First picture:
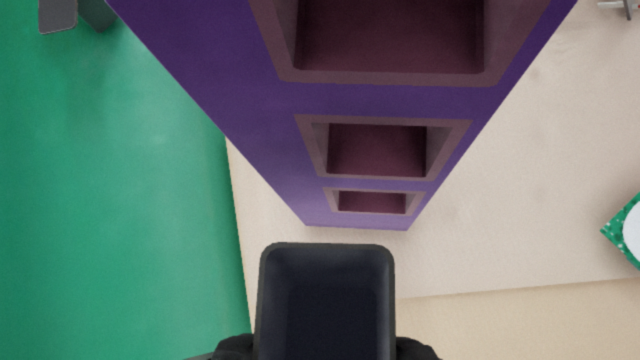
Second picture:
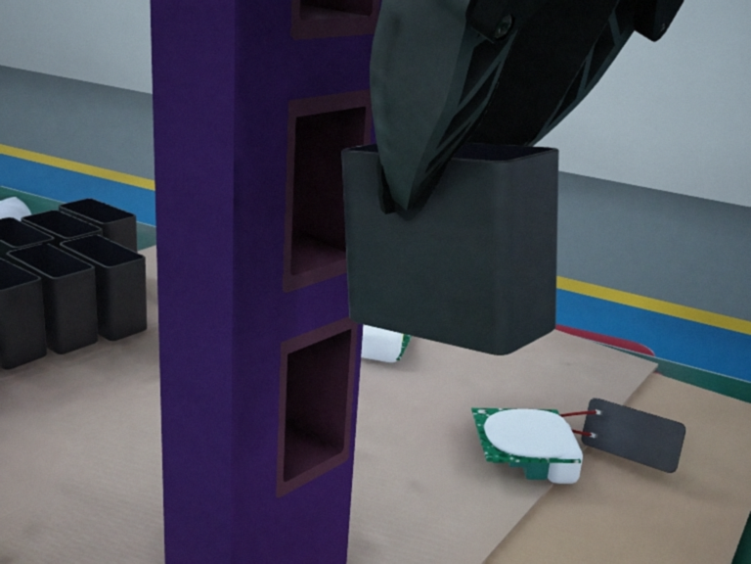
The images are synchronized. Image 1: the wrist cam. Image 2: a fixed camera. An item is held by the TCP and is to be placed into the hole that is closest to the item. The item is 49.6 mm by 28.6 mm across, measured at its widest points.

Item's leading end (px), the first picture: (330,266)
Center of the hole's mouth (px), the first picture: (377,154)
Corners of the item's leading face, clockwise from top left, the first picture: (265,241), (389,244), (377,284), (288,282)
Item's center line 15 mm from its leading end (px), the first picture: (328,326)
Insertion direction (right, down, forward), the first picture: [0.06, -0.98, 0.20]
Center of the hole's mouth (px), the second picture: (328,191)
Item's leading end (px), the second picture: (372,228)
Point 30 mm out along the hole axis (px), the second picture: (398,216)
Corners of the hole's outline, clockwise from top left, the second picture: (295,117), (366,106), (356,255), (290,276)
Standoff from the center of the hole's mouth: 0.030 m
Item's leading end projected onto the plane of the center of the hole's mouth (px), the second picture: (303,202)
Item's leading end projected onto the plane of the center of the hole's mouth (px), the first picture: (336,154)
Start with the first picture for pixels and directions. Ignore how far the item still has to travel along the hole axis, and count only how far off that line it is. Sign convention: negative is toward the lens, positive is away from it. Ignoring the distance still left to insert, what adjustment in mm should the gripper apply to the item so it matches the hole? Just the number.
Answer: -2
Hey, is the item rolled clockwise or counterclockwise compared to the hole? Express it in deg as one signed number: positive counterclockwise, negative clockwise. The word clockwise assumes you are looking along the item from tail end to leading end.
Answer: -1
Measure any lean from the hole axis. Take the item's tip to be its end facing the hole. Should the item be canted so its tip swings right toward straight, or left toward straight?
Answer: Right
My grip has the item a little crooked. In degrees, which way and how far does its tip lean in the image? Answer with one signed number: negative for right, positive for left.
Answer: 2°
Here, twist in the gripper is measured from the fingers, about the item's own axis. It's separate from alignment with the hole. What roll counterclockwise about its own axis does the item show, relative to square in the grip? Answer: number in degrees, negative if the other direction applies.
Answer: 1
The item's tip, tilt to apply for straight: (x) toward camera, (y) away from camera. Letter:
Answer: x
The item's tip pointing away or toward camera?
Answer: away
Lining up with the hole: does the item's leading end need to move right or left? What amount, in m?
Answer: 0.011 m right
